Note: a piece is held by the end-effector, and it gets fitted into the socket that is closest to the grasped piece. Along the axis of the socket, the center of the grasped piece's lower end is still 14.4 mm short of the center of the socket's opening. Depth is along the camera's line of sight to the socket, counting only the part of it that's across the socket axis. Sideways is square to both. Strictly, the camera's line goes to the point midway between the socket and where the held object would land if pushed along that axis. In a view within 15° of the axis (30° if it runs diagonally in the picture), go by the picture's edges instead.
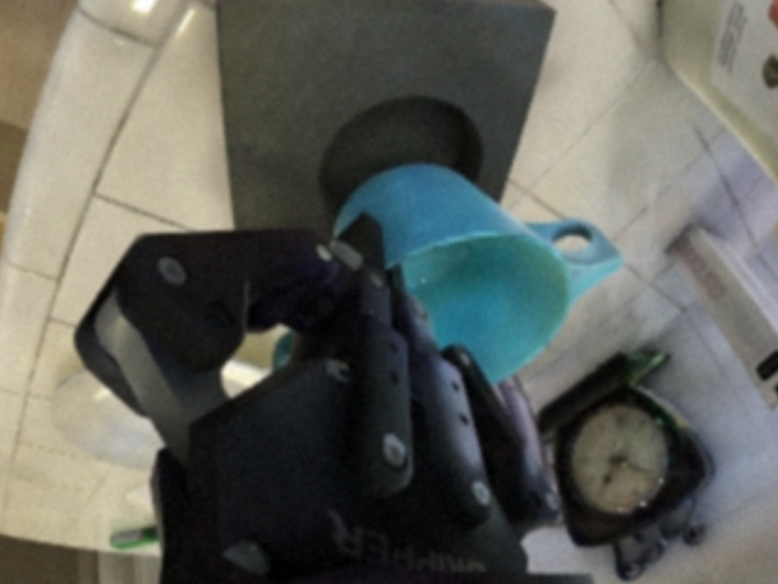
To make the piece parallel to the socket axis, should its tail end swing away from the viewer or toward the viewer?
Away
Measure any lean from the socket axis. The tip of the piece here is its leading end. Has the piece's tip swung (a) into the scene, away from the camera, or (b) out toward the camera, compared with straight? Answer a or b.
a
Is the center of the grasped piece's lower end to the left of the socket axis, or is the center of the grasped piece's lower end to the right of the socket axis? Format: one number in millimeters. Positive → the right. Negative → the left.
-8
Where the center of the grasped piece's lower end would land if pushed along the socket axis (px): [398, 204]
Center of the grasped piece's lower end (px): [407, 224]
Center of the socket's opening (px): [403, 172]
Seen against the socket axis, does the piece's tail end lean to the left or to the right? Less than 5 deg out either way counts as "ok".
ok
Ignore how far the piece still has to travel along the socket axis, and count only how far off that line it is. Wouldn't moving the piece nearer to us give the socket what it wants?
Yes
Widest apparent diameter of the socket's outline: 171 px
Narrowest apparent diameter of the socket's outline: 131 px
